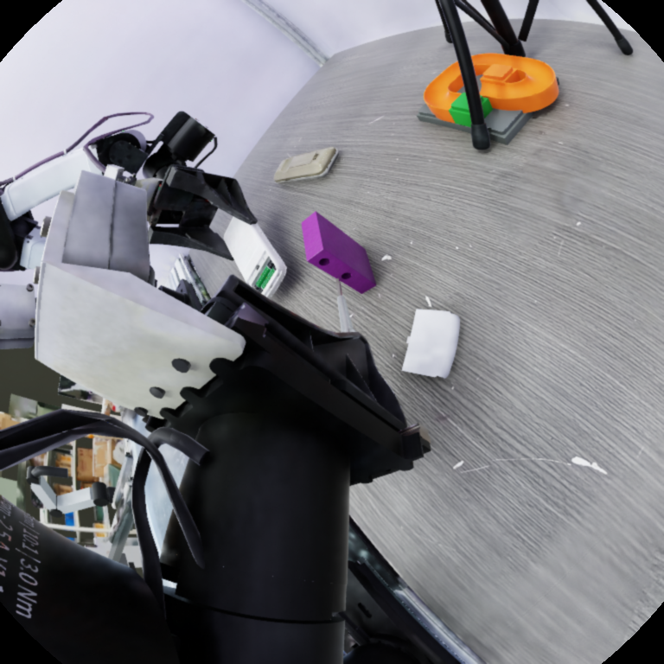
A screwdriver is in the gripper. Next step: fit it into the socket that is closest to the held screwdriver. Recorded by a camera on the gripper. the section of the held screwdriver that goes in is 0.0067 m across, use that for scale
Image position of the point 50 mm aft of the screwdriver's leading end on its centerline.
(345, 323)

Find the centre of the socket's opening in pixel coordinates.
(346, 275)

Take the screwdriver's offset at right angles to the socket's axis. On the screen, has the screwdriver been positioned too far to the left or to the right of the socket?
It has been positioned too far to the left.

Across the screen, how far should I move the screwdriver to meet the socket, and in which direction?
8 mm to the right

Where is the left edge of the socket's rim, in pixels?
(341, 277)

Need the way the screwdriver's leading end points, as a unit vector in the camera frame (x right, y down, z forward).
[-0.11, -0.76, 0.64]

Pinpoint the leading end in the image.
(337, 279)

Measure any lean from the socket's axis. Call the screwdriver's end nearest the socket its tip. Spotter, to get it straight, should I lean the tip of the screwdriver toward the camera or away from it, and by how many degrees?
Toward the camera, 12°

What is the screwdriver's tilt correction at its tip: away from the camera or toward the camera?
The tip needs 12° toward the camera.

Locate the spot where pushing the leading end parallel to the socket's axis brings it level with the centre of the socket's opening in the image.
(337, 278)
